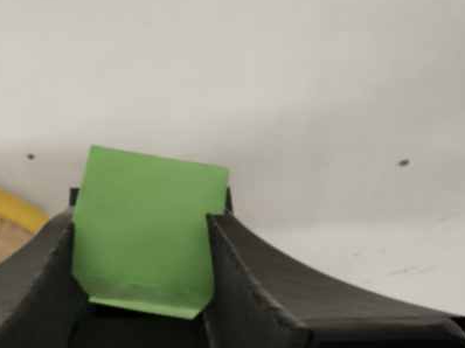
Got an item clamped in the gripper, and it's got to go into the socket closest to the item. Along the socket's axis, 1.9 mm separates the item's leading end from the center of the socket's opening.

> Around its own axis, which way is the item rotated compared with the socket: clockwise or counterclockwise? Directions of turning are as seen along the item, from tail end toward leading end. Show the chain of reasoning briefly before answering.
Across its leading end, its midline runs from (91, 249) to (200, 266)
Matched to the socket, that would run from (90, 259) to (200, 256)
So it's rolled about 11° clockwise
Final answer: clockwise
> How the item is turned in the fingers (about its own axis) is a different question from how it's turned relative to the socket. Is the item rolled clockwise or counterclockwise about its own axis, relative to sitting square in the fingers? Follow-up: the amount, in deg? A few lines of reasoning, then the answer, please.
Across its leading end, its midline runs from (91, 249) to (200, 266)
Square in the fingers, that would run from (90, 259) to (200, 256)
So it's rolled about 11° clockwise
Final answer: clockwise, 11 degrees
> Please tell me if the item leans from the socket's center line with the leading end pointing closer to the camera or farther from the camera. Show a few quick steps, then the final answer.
If it were straight, the item would be seen about 23° from end-on
It's seen about 17° from end-on
Its tail end leans 23 - 17 = 6° closer to the camera, so its leading end points farther from the camera
Final answer: farther
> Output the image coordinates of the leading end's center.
(145, 258)
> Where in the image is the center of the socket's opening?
(151, 260)
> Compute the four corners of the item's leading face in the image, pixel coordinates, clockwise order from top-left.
(102, 200), (206, 217), (193, 320), (79, 301)
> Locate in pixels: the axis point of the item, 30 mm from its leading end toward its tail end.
(145, 221)
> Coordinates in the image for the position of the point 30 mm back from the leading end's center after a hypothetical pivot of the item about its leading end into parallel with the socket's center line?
(147, 211)
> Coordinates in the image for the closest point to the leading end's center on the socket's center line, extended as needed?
(151, 258)
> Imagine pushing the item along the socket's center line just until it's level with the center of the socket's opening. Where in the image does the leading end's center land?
(145, 260)
